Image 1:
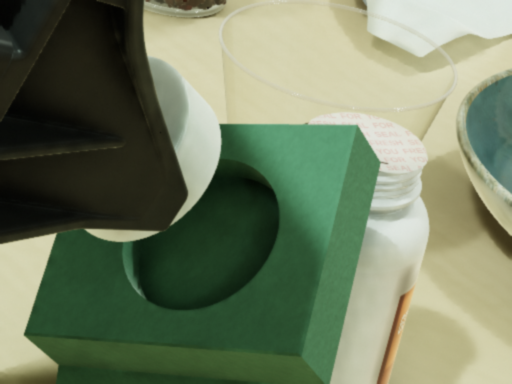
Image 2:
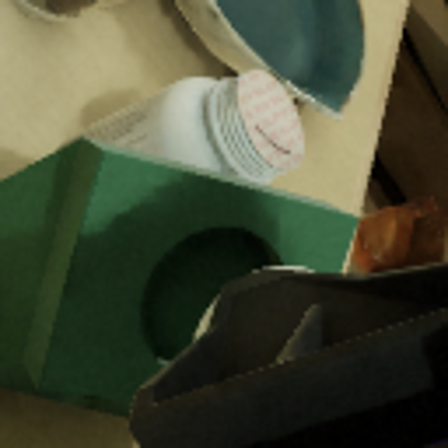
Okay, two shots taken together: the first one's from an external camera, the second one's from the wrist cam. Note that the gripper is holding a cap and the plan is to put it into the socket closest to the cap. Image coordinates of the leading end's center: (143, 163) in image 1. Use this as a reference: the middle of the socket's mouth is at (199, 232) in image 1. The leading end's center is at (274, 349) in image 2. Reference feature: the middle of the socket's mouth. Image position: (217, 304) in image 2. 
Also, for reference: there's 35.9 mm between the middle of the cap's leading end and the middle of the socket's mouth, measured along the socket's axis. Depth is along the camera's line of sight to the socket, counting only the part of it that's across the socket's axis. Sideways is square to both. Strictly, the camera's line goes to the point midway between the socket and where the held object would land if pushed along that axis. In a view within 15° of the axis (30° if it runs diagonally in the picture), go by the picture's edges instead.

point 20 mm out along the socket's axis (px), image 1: (168, 196)
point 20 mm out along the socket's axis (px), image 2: (246, 329)
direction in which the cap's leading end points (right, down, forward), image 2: [-0.42, -0.33, 0.84]
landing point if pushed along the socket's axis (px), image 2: (218, 302)
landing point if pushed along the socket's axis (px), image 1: (200, 230)
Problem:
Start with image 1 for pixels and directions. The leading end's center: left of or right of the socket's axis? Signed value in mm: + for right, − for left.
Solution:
0.6
